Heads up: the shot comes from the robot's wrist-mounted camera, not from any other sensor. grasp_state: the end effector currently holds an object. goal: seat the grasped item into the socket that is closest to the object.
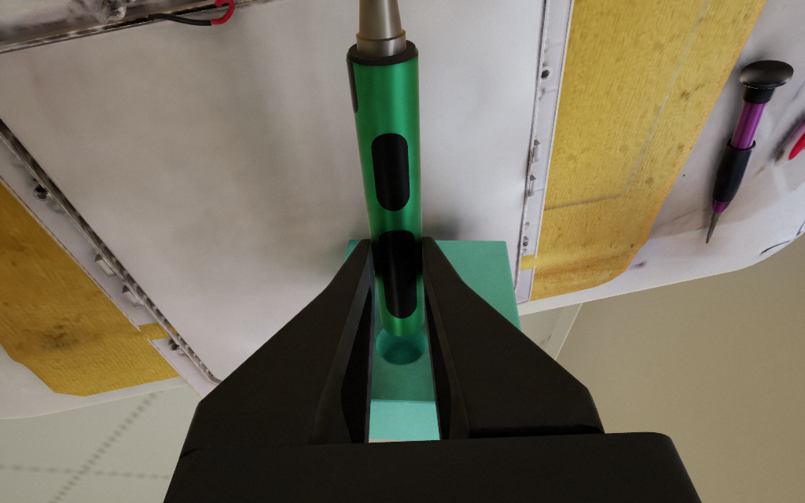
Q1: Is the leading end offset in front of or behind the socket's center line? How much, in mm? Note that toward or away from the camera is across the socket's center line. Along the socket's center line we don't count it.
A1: Behind, 3.6 mm
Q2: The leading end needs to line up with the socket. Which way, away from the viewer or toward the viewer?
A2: Toward
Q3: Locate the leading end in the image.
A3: [402, 320]
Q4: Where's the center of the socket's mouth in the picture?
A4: [401, 342]
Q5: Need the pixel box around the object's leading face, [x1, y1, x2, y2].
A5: [381, 303, 424, 337]
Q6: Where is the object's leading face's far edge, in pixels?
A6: [401, 303]
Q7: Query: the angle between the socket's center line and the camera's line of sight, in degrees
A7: 35.0°
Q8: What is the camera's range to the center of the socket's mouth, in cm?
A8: 16.7 cm
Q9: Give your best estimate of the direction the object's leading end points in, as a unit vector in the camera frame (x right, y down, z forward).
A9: [0.05, 0.73, 0.68]
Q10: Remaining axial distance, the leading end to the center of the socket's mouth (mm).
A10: 8.9 mm
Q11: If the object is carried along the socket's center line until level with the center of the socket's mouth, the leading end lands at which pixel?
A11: [403, 334]
